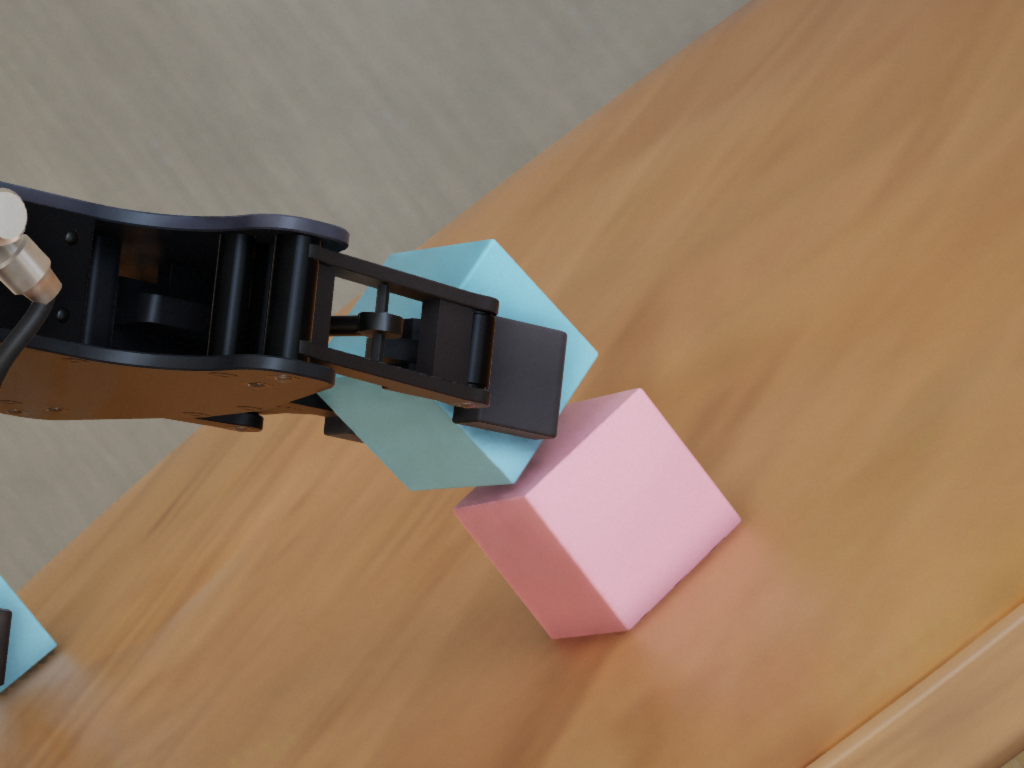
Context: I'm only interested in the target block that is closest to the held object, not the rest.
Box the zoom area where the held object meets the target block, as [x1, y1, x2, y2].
[300, 120, 730, 550]
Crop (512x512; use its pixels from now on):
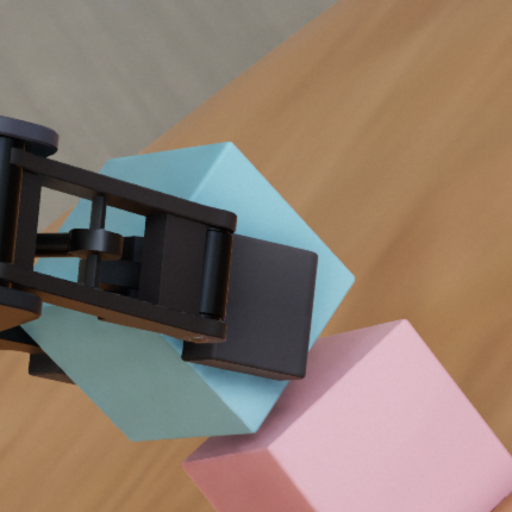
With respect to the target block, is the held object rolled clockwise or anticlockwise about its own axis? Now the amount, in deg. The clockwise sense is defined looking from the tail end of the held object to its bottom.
Anticlockwise, 7°
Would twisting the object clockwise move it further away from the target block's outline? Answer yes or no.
No
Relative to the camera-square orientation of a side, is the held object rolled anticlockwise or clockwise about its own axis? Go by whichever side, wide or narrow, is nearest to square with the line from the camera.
Anticlockwise
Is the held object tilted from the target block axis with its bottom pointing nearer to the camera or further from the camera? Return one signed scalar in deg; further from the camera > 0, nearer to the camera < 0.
+14
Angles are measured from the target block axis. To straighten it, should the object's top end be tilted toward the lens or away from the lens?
Away from the lens, 14 degrees.
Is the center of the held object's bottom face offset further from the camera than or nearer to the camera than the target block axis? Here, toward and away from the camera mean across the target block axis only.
Further
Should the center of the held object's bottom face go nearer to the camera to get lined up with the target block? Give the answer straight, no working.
Yes
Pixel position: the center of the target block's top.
(291, 391)
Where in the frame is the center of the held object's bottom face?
(244, 361)
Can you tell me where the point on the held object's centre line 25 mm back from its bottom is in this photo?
(137, 248)
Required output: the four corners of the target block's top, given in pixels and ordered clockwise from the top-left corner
(176, 465), (314, 337), (408, 315), (266, 448)
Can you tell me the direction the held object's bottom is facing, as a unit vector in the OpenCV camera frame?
[0.62, 0.66, 0.43]
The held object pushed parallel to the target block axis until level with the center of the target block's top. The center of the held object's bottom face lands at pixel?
(270, 395)
